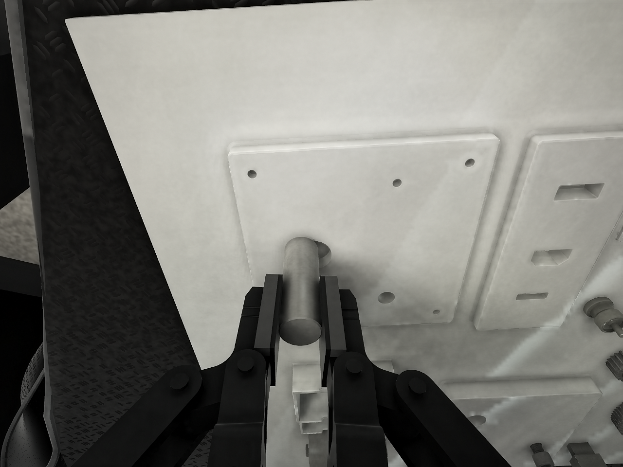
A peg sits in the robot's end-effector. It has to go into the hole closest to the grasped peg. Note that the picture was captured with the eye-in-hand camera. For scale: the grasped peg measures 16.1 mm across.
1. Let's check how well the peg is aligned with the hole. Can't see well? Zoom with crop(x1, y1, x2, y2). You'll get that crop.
crop(230, 200, 370, 340)
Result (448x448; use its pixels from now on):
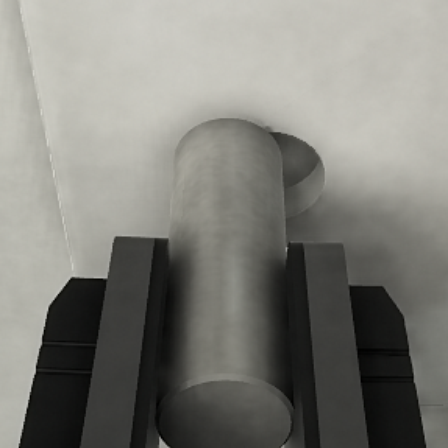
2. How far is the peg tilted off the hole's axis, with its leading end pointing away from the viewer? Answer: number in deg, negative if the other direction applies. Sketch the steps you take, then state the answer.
If it were straight, the peg would be seen about 38° from end-on
It's seen about 38° from end-on
Its rear end leans 38 - 38 = 0°
=> 0
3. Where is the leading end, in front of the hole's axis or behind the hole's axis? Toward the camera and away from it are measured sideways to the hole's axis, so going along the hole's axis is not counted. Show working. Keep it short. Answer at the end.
Leading end at (227, 159), hole at (268, 177)
Gap along the axis ≈ 0.9 mm
Pushed straight in, it lands at (228, 155)
Its miss has a component of 22.6 px toward the viewer
Scale that way ≈ 5.15 px/mm
Offset = 22.6 / 5.15 = 4.4 mm
=> in front
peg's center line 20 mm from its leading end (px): (227, 249)
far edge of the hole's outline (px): (268, 220)
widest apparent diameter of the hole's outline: 112 px
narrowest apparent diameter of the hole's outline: 87 px
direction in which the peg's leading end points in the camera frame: [-0.02, -0.58, 0.82]
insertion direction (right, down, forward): [-0.02, -0.58, 0.81]
